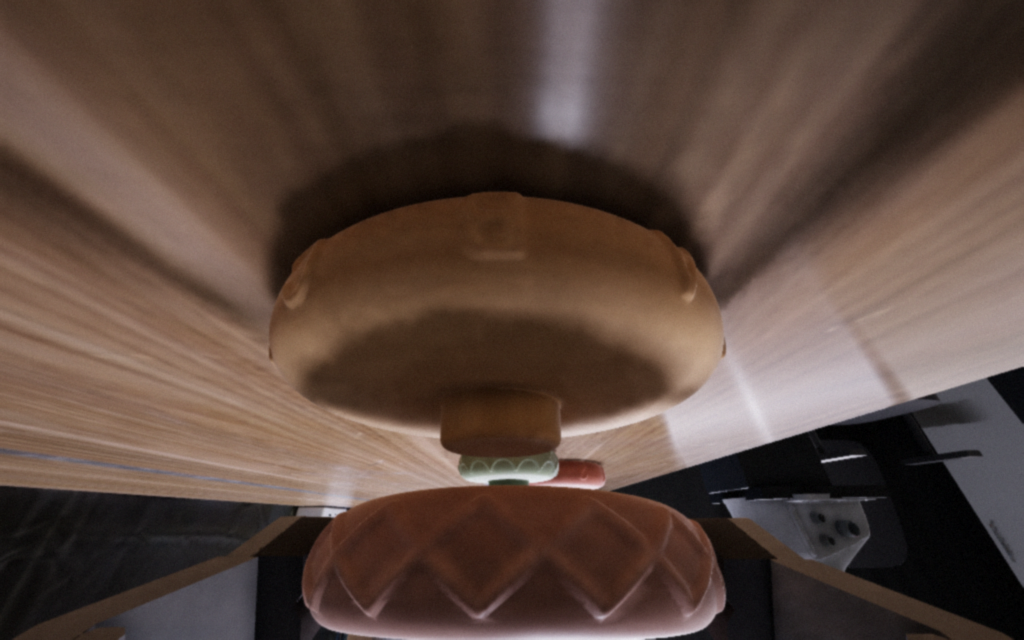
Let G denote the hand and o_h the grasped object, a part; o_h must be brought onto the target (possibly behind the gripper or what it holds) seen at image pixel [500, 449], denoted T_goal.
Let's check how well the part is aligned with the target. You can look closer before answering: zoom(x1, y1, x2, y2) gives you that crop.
zoom(240, 140, 740, 640)
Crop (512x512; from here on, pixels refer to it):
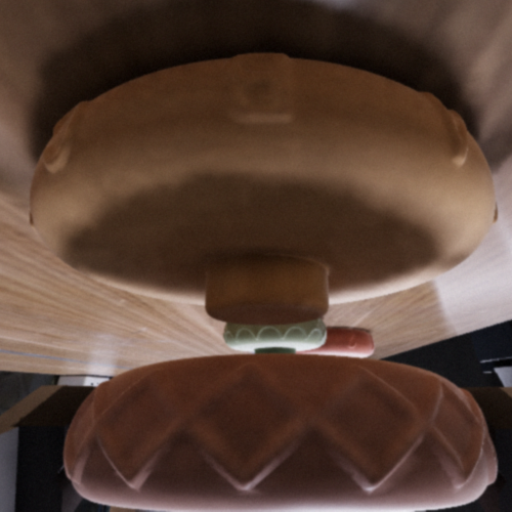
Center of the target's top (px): [267, 316]
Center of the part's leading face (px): [279, 391]
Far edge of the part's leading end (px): [277, 411]
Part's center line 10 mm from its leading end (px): [279, 449]
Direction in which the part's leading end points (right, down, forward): [0.00, -0.77, 0.64]
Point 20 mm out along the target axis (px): [266, 435]
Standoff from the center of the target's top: 13.4 mm
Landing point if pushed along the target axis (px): [278, 325]
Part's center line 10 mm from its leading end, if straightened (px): [280, 449]
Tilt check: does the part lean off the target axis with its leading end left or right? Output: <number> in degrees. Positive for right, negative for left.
1
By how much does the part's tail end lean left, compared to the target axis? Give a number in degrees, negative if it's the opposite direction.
1
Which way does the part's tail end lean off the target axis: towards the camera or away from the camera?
Towards
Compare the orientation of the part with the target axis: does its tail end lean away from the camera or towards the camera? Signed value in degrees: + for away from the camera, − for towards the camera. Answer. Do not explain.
-9
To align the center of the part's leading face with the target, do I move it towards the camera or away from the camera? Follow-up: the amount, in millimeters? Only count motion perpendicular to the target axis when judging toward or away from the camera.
11.4 mm towards
